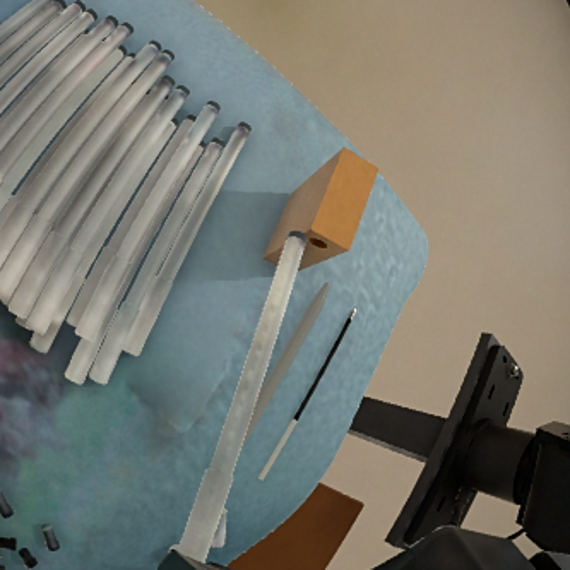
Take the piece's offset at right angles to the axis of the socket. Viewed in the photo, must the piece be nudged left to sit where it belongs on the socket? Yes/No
No

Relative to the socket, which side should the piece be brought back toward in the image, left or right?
Right

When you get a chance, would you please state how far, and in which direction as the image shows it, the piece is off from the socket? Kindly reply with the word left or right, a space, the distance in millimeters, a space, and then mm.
left 9.7 mm

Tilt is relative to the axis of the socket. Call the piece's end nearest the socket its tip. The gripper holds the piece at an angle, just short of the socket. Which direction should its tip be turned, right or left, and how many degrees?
Right, 5 degrees

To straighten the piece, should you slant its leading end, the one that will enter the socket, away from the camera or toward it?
toward

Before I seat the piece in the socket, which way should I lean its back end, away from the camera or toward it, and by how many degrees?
Away from the camera, by 13 degrees.

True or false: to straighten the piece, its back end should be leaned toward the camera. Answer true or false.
false

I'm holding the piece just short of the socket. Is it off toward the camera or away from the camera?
It's off toward the camera.
